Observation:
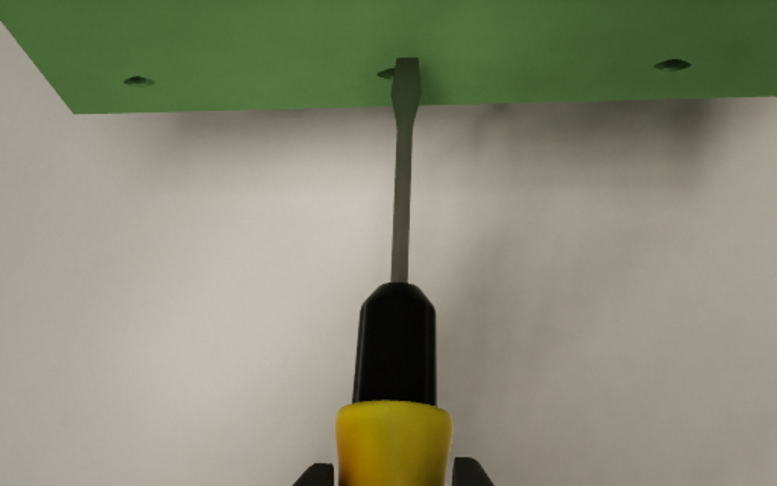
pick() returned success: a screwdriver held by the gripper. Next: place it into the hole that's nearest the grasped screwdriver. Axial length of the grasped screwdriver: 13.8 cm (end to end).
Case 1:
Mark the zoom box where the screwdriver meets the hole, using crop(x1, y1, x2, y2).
crop(290, 0, 550, 260)
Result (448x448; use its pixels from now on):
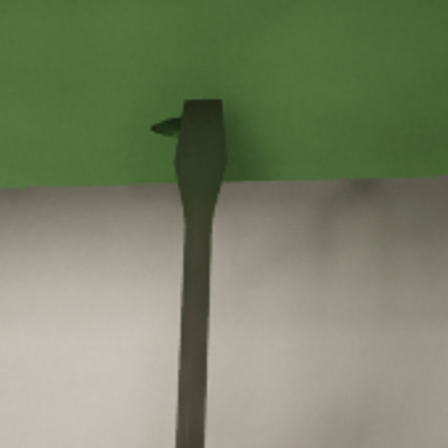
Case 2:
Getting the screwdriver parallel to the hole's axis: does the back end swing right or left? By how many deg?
Left, 1 degree
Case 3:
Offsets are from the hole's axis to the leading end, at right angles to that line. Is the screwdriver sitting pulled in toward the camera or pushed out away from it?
Pulled in toward the camera, 7.3 mm.
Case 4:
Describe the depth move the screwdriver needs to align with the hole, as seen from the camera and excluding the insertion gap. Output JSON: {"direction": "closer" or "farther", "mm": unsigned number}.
{"direction": "farther", "mm": 7.3}
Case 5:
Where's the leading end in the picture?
[202, 100]
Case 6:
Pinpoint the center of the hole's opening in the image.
[179, 128]
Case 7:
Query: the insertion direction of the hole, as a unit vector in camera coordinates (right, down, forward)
[0.06, -0.89, 0.45]
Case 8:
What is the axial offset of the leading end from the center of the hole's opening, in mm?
1.9 mm
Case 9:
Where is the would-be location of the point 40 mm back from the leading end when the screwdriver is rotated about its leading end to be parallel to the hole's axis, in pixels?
[182, 438]
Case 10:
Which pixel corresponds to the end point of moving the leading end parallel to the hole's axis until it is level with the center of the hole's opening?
[203, 86]
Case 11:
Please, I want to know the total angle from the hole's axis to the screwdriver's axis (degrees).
2 degrees
